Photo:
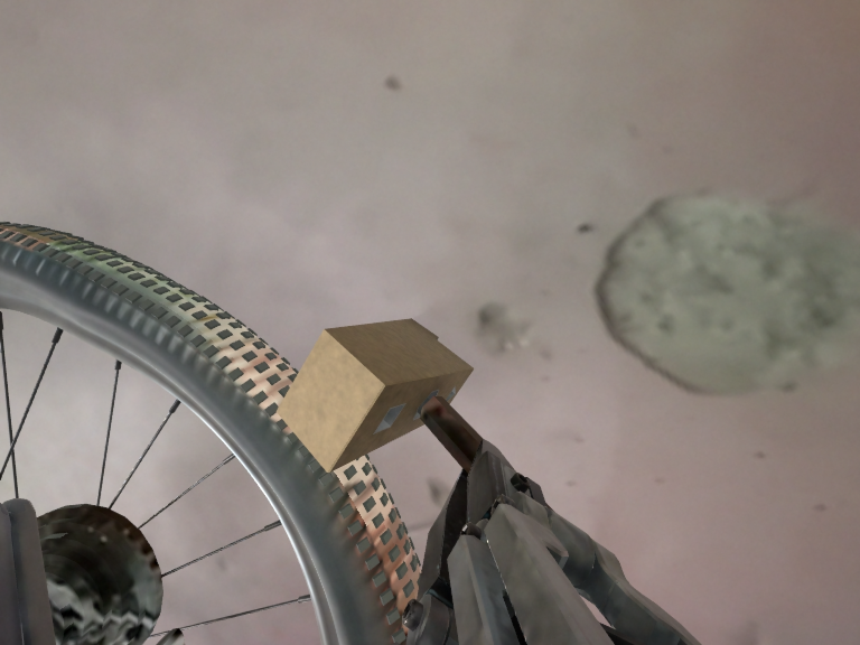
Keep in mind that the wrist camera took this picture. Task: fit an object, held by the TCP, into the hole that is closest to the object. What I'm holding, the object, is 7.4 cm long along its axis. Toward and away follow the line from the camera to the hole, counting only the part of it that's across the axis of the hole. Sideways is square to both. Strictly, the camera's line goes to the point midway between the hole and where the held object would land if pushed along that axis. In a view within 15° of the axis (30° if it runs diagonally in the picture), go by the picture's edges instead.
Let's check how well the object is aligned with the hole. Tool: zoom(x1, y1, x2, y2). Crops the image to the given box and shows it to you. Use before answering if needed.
zoom(370, 360, 490, 480)
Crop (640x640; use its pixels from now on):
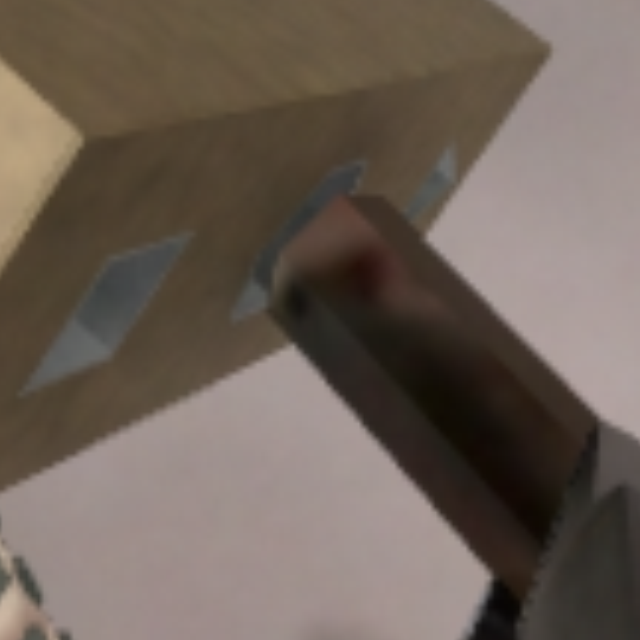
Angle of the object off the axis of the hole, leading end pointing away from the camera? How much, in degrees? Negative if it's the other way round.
15
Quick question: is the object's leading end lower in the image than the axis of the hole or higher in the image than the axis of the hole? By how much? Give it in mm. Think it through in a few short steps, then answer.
Leading end at x=325, y=253, hole at x=301, y=239
Gap along the axis ≈ 2.6 mm
Pushed straight in, it lands at x=304, y=235
Its miss has a component of 4.9 px up in the image
Scale that way ≈ 10.91 px/mm
Offset = 4.9 / 10.91 = 0.4 mm
So: Higher, 0.4 mm
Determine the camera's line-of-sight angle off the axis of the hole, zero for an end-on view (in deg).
76°
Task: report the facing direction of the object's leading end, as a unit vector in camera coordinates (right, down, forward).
[-0.63, -0.48, 0.61]
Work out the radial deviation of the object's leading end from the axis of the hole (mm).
0.5 mm
